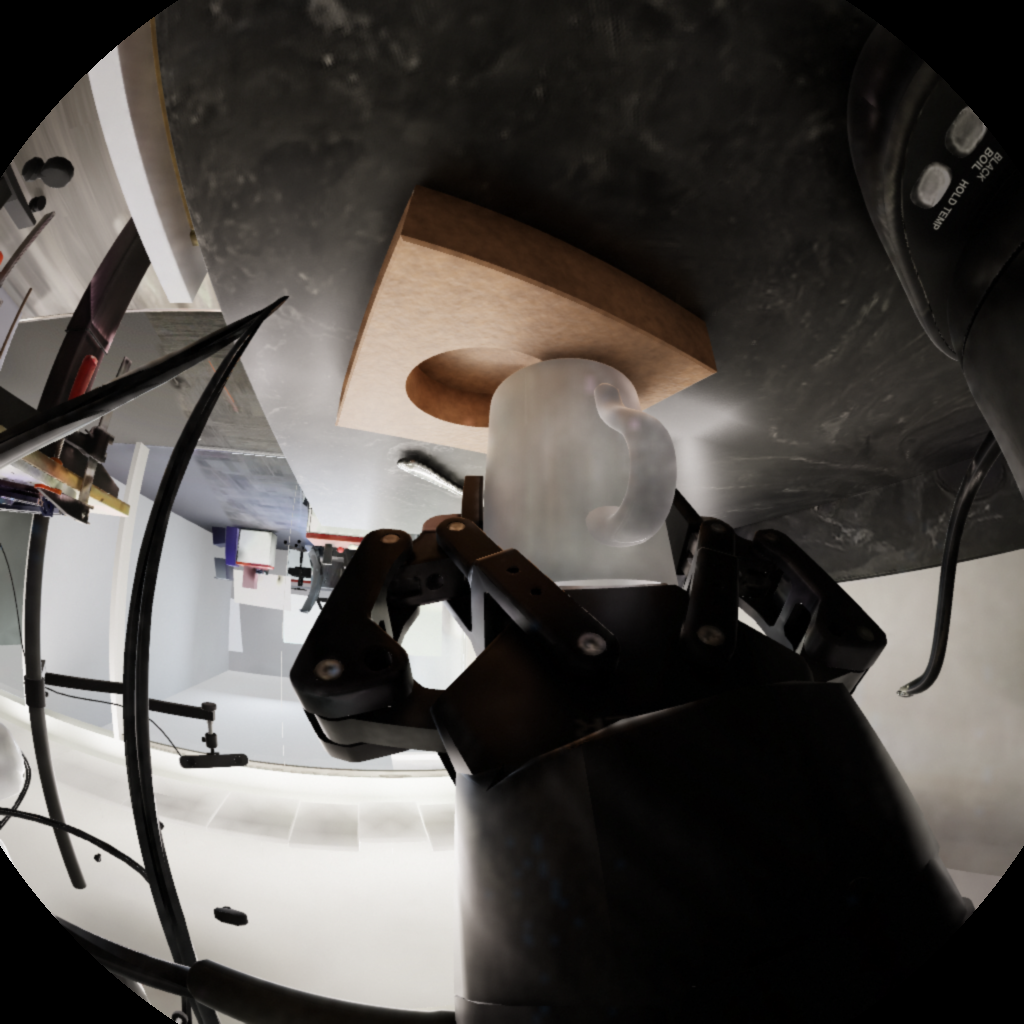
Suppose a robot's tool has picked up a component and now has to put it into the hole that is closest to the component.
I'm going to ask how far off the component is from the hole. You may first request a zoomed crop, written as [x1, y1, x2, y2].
[360, 220, 820, 680]
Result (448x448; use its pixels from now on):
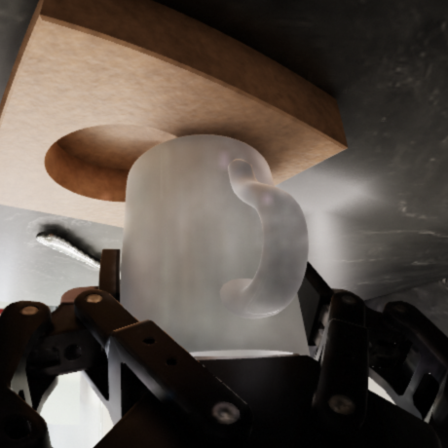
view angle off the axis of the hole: 60.7°
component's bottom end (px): (198, 179)
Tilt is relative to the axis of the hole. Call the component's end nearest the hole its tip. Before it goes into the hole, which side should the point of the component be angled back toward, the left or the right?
It should be angled back toward the right.
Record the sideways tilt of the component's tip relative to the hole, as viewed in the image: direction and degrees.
Left, 1.6°
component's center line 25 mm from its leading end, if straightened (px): (200, 231)
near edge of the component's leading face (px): (205, 132)
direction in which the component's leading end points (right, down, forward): [-0.01, -0.93, 0.37]
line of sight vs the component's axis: 54.0°
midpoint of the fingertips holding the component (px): (200, 264)
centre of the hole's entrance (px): (122, 169)
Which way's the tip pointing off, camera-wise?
Away from the camera.
